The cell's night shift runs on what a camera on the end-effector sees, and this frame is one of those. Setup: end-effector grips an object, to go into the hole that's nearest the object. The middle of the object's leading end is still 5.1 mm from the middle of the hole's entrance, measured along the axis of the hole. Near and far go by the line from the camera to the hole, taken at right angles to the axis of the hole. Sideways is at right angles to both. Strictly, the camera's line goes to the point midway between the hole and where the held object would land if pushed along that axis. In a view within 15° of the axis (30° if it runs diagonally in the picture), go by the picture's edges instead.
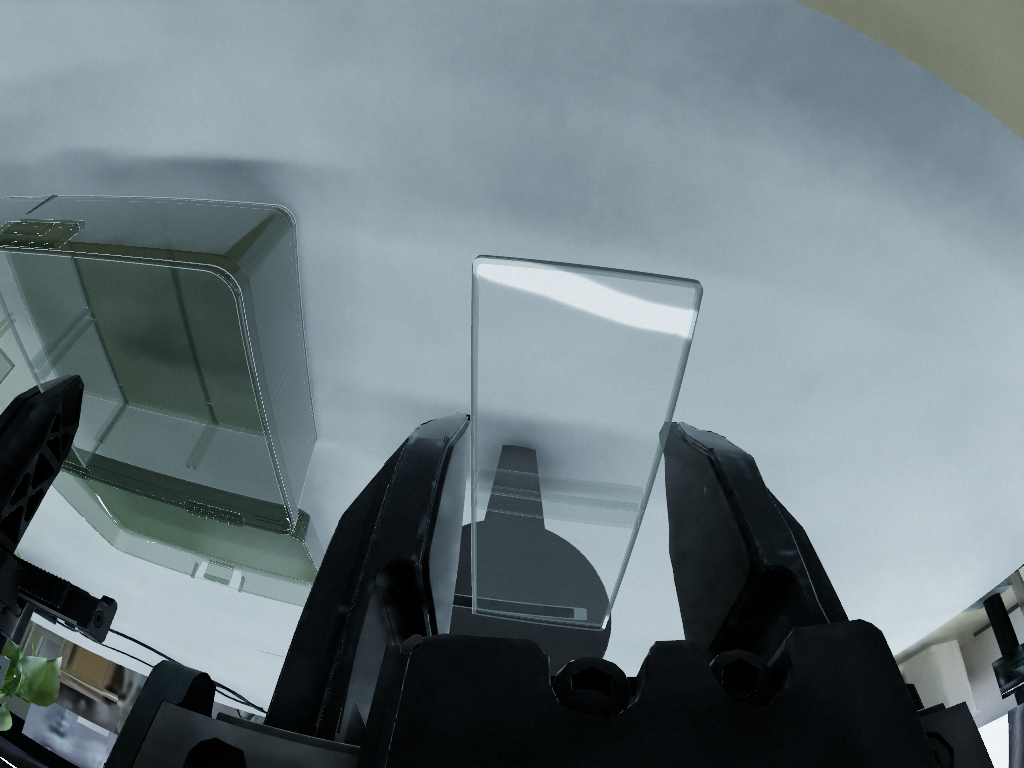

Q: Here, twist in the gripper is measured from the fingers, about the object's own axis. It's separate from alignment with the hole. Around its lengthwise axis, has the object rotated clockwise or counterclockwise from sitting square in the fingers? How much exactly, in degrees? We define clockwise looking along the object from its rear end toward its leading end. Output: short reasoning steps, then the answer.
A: Across its leading end, its midline runs from (474, 611) to (602, 628)
Square in the fingers, that would run from (473, 616) to (602, 623)
So it's rolled about 5° clockwise
Answer: 5° clockwise

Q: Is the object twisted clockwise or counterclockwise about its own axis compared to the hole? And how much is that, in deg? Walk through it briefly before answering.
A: Across its leading end, its midline runs from (474, 611) to (602, 628)
Matched to the hole, that would run from (473, 617) to (602, 622)
So it's rolled about 7° clockwise
Answer: 7° clockwise

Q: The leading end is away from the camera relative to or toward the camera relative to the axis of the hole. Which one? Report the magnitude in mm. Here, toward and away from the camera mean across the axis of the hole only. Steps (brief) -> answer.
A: Leading end at (538, 621), hole at (510, 607)
Gap along the axis ≈ 5.1 mm
Pushed straight in, it lands at (534, 627)
Its miss has a component of 6.7 px toward the camera
Scale that way ≈ 2.85 px/mm
Offset = 6.7 / 2.85 = 2.4 mm
Answer: 2.4 mm toward

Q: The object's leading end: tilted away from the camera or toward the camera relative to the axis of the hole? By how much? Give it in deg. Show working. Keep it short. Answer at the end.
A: If it were straight, the object would be seen about 25° from end-on
It's seen about 31° from end-on
Its rear end leans 31 - 25 = 6° away from the camera, so its leading end points toward the camera
Answer: 6° toward
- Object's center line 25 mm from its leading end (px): (546, 574)
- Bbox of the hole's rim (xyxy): [443, 593, 574, 618]
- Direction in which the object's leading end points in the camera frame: [-0.05, 0.84, 0.54]
